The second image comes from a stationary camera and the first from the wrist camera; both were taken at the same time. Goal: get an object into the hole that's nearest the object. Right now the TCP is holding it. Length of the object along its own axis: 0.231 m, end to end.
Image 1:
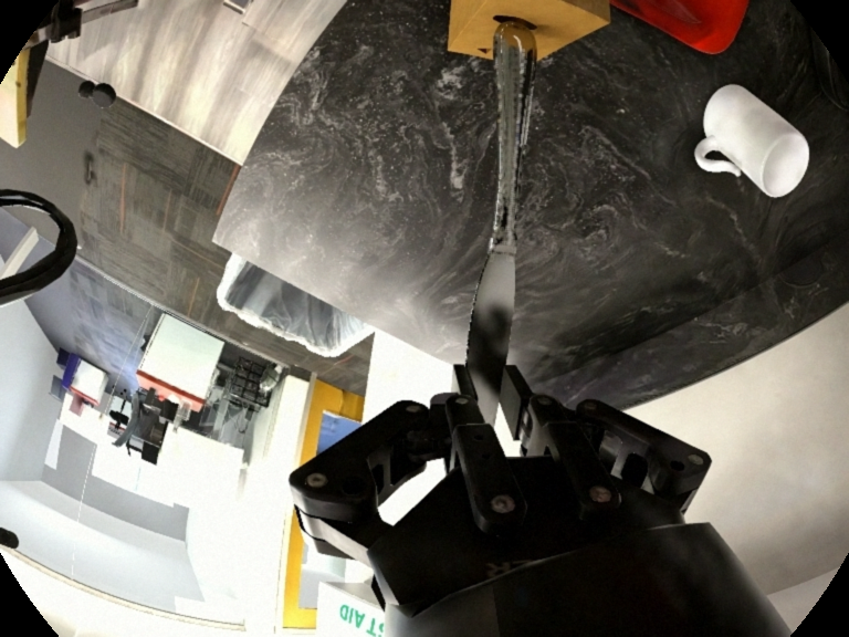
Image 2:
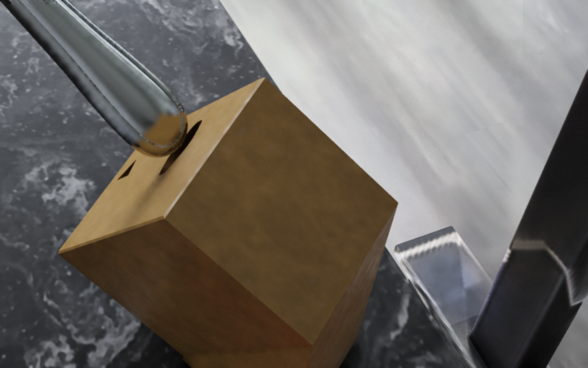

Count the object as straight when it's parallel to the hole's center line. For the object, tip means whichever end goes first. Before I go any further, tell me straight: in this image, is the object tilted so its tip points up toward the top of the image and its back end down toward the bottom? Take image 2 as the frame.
No

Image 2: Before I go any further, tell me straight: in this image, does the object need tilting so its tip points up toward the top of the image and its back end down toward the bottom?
Yes

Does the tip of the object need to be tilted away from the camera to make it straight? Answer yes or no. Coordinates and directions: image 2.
no

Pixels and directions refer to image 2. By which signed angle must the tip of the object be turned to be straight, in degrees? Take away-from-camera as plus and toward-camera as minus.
-4.1°

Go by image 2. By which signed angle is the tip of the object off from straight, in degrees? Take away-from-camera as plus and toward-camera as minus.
+4.1°
